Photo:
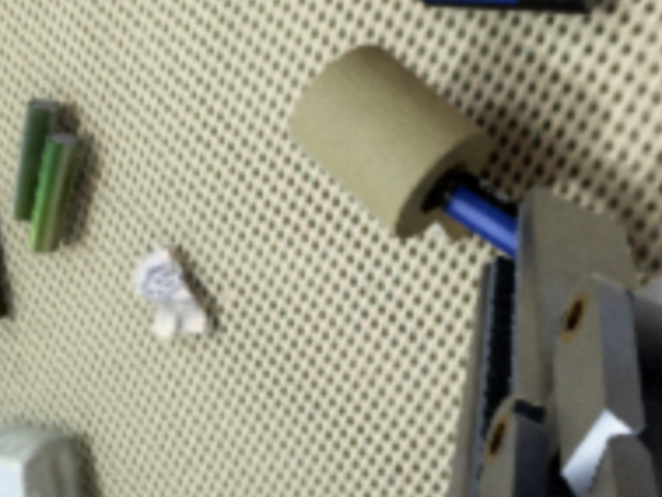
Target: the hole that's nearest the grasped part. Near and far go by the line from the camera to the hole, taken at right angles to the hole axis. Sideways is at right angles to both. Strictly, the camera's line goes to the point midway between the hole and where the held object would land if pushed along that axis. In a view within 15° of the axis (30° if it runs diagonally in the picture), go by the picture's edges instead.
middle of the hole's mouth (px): (444, 187)
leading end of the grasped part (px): (452, 189)
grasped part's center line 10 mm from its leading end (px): (491, 214)
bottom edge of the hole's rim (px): (422, 212)
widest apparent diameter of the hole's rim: 67 px
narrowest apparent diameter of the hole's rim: 21 px
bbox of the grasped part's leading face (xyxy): [437, 168, 466, 210]
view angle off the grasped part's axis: 76 degrees
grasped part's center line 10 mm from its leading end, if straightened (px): (486, 219)
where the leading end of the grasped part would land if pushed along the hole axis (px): (447, 184)
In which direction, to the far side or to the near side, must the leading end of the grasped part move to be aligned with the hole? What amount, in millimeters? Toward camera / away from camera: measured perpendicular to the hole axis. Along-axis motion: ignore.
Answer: Can't tell exactly from this view: probably between 6.0 mm to the near side and 4.0 mm to the far side. A closer look or another angle would help.
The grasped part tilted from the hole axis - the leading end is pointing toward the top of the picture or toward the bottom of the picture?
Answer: down
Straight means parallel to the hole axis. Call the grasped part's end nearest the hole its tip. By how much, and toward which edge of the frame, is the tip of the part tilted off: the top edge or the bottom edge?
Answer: 8° toward the bottom edge
